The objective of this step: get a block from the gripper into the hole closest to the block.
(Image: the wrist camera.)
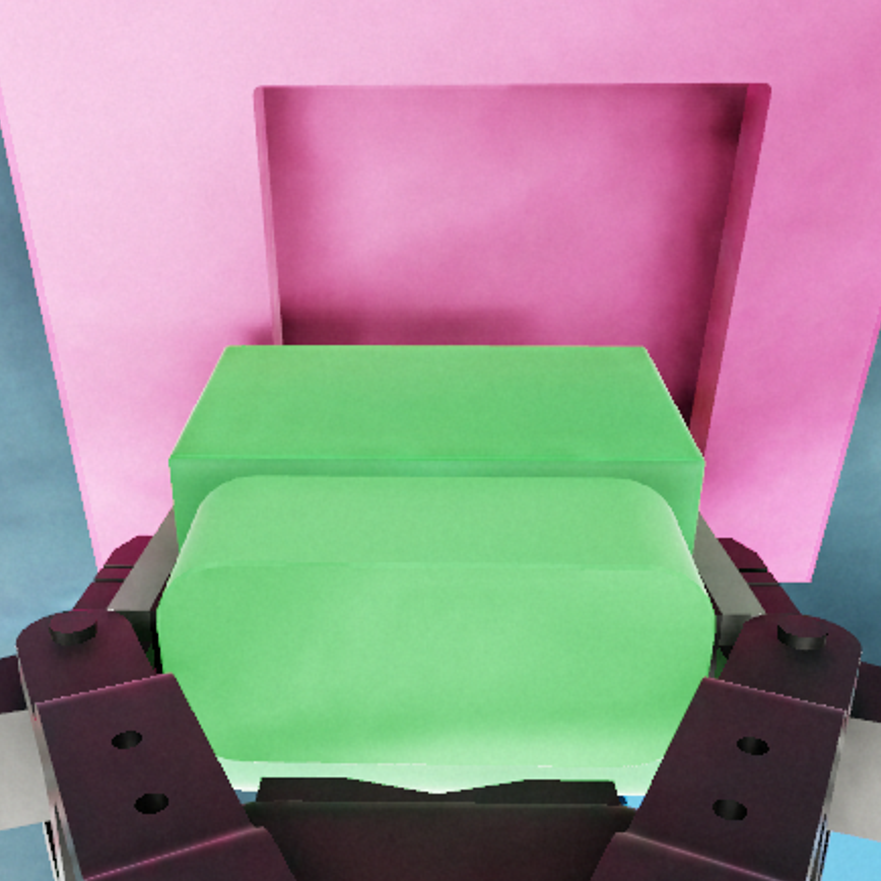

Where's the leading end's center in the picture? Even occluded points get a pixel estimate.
[432, 528]

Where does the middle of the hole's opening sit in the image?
[500, 321]

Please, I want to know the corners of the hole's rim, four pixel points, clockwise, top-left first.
[251, 85], [773, 82], [695, 506], [287, 507]

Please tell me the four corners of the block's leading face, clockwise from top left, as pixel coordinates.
[223, 345], [647, 346], [611, 685], [253, 680]

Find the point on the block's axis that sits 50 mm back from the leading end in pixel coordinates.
[432, 741]

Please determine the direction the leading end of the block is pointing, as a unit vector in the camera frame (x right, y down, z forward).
[0.03, -0.46, 0.89]

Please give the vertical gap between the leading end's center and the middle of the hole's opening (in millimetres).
7.2 mm

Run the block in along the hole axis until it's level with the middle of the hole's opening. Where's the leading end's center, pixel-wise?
[432, 502]

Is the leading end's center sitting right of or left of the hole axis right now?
left

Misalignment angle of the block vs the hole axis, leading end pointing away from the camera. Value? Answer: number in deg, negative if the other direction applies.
7

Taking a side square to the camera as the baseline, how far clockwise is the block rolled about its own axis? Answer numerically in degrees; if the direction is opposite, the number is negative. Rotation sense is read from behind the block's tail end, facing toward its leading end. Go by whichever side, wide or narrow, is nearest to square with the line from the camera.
0

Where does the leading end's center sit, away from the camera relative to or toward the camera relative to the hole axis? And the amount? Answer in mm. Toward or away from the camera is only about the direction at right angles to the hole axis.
away, 31.8 mm

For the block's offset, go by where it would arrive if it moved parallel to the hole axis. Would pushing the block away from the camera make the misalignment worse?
Yes

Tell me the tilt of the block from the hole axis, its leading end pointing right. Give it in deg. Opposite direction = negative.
1

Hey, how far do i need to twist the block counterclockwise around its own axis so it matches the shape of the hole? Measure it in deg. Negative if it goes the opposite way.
0

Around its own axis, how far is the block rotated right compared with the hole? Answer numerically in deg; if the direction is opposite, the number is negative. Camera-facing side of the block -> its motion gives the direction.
0
